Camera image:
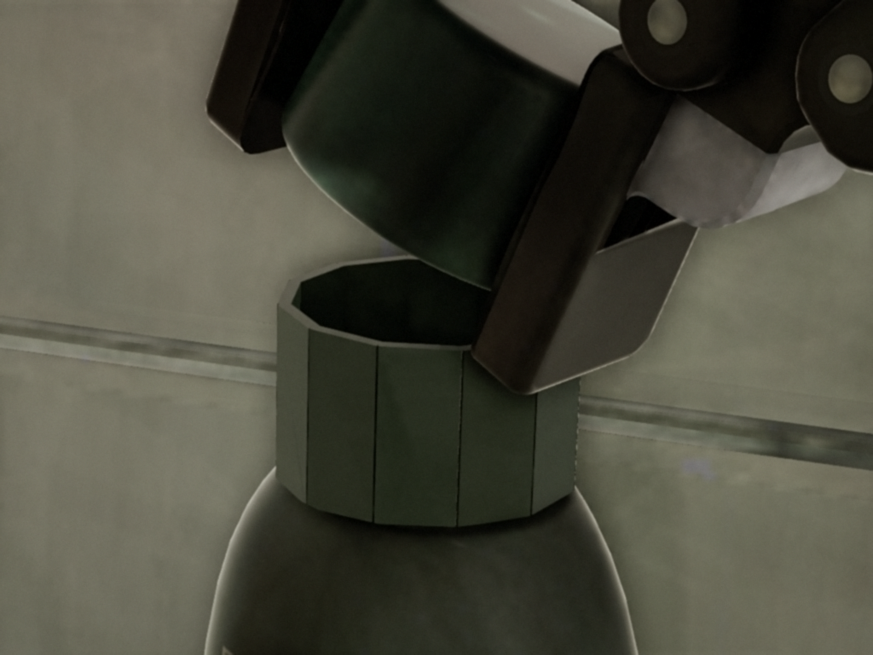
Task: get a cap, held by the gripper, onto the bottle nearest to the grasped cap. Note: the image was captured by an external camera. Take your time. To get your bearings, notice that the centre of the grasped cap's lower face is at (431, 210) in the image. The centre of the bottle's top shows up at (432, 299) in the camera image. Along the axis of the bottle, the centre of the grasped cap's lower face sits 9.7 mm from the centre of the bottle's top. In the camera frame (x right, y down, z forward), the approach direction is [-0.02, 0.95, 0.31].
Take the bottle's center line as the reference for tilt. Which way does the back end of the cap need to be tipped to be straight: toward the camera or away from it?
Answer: The back end needs to be tipped away from the camera.
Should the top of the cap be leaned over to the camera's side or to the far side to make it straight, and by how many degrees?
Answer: To the far side, 6 degrees.
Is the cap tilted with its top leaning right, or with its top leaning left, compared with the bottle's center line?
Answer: right
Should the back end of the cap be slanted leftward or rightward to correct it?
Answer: It should be slanted leftward.
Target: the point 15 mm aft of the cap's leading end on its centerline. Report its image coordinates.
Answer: (499, 90)
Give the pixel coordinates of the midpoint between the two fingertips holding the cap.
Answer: (412, 247)
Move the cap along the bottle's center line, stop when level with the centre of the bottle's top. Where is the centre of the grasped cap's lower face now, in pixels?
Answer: (429, 298)
